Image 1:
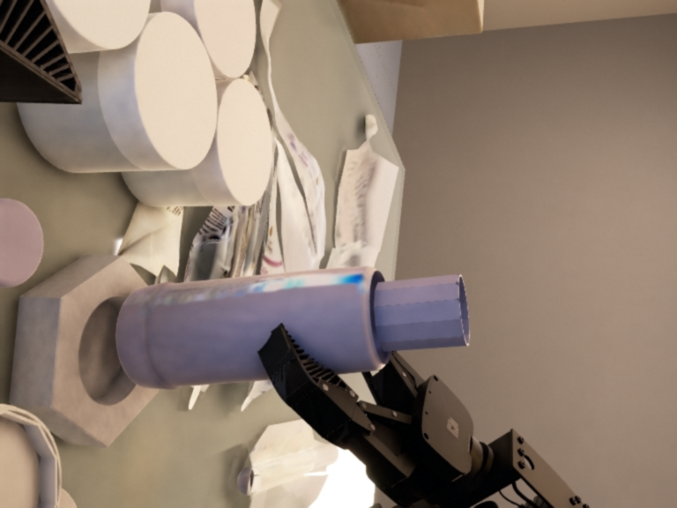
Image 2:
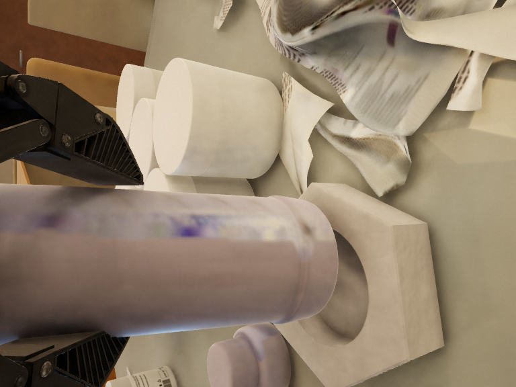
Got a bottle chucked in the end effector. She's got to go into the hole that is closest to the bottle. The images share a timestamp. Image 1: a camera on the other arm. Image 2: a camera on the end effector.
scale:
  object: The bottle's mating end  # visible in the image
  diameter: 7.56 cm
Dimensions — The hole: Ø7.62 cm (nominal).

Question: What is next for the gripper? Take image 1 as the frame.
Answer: Swing the bottle's back end 7° toward the bottom of the picture, pivoting on its leading end. Move the bottle 10.2 mm toward the bottom of the picture and 15.4 mm toward the viewer. Then push it straight in.
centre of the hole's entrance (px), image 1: (115, 350)
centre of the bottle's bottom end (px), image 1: (143, 337)
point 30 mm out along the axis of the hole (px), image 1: (152, 352)
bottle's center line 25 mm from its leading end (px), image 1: (173, 334)
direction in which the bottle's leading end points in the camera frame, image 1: [-0.95, 0.11, 0.29]
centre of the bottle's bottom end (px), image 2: (305, 257)
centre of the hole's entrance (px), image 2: (320, 284)
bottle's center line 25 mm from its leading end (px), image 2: (270, 257)
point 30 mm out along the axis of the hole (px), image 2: (284, 290)
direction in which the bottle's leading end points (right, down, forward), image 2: [0.89, 0.07, 0.45]
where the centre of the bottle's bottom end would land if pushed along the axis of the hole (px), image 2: (317, 255)
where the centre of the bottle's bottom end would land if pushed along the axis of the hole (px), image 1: (130, 336)

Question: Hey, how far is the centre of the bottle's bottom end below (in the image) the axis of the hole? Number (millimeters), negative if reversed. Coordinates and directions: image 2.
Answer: -18.4

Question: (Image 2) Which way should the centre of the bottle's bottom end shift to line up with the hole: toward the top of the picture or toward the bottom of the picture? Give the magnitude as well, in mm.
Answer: 18.4 mm down
